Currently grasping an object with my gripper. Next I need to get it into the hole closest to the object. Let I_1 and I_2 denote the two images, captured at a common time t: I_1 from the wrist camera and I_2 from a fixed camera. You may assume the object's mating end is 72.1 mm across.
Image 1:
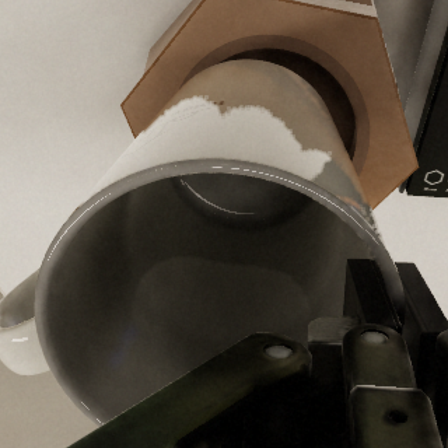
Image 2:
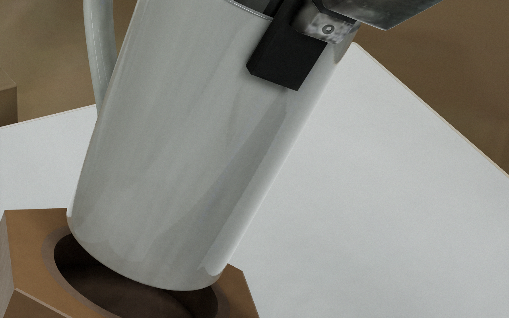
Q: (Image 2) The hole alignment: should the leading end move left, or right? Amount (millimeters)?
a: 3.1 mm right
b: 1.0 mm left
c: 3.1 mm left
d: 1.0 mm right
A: a
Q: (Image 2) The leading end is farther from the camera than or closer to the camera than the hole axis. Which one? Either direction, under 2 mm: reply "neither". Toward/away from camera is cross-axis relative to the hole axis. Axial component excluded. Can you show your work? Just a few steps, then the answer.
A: Image 2: leading end at [145, 239], hole at [136, 278]
Image 1: leading end at [247, 146], hole at [268, 136]
Let g be the gap along the axis, d the offset away from image 2's camera, and s the offset to the right in image 2
s ≈ -3.1 mm
In image 2 it looks 16.1 mm out along the axis: 0.89 g + 0.45 d = 16.1
In image 1 it looks -6.9 mm across the axis (right is positive): -0.97 d + 0.26 s = -6.9
Solving: g = 14.9 mm, d = 6.3 mm
Answer: Farther
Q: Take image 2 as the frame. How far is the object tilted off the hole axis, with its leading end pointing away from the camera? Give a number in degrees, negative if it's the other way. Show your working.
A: If it were straight, the object would be seen about 65° from end-on
It's seen about 61° from end-on
Its rear end leans 65 - 61 = 4° closer to the camera, so its leading end points farther from the camera
Answer: 4
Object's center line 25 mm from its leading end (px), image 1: [244, 169]
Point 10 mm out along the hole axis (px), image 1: [266, 144]
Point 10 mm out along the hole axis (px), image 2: [145, 258]
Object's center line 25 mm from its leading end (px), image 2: [166, 191]
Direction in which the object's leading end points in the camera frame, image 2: [-0.39, 0.82, 0.42]
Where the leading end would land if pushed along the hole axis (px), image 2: [132, 269]
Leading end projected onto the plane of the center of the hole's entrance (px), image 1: [251, 135]
